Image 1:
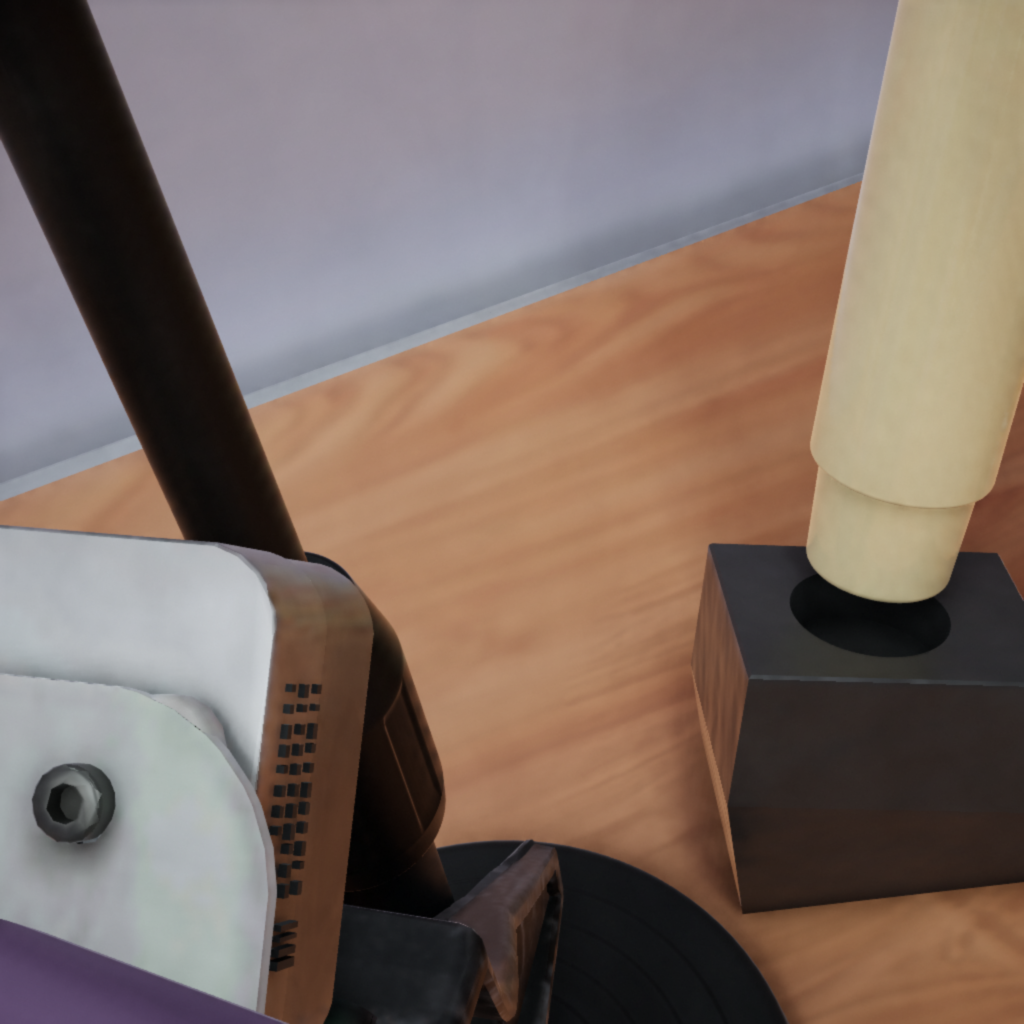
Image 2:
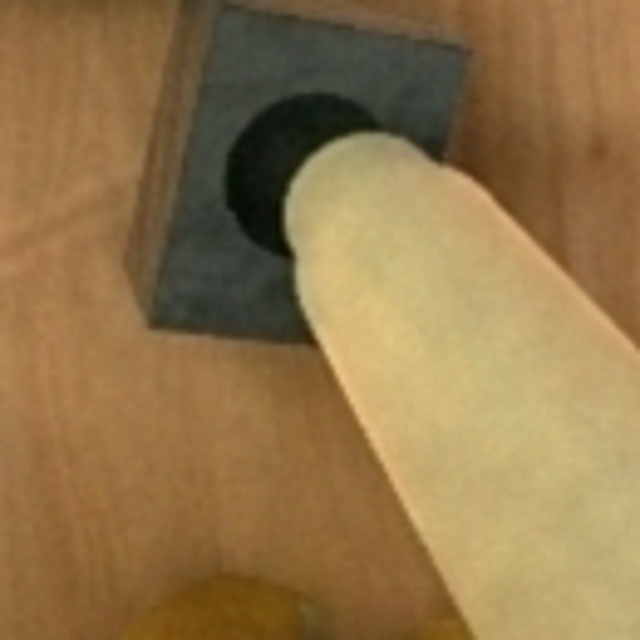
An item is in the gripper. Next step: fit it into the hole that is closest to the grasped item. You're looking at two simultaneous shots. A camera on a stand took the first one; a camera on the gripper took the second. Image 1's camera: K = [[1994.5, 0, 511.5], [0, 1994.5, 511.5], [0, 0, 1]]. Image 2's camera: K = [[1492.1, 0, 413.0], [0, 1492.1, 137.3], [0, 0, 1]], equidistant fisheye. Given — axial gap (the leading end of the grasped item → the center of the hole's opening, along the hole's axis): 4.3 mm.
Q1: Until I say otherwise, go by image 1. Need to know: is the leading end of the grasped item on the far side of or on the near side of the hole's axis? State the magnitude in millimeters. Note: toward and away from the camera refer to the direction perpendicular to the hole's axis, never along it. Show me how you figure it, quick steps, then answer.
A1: Image 1: leading end at (876, 566), hole at (870, 612)
Image 2: leading end at (361, 206), hole at (310, 177)
Let g be the gap along the axis, d the offset away from image 1's camera, and s the offset to the right in image 1
s ≈ -0.4 mm
In image 1 it looks 7.9 mm out along the axis: 0.86 g + 0.51 d = 7.9
In image 2 it looks 8.5 mm out along the axis: 0.43 g + 0.83 d + 0.35 s = 8.5
Solving: g = 4.3 mm, d = 8.2 mm
Final answer: far side, 8.2 mm
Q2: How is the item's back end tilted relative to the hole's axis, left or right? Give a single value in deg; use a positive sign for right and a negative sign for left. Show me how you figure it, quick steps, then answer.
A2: Leading end at (876, 566)
50 mm back along its center line: (939, 304)
If it were straight, that would be at (929, 303)
The difference has a component of 11.0 px right
At about 6.3 px/mm, that's 11.0 / 6.3 = 1.7 mm
Its back end leans asin(1.7 / 50) = 2° that way, so its leading end points left
Final answer: 2
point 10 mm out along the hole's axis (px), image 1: (879, 562)
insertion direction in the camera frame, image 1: [-0.08, 0.87, 0.49]
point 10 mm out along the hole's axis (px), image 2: (327, 199)
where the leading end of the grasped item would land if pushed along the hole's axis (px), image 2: (353, 196)
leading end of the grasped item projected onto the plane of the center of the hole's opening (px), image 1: (872, 587)
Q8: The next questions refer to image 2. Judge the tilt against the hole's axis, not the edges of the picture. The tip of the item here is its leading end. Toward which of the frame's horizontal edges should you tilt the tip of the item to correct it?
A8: Toward the bottom edge
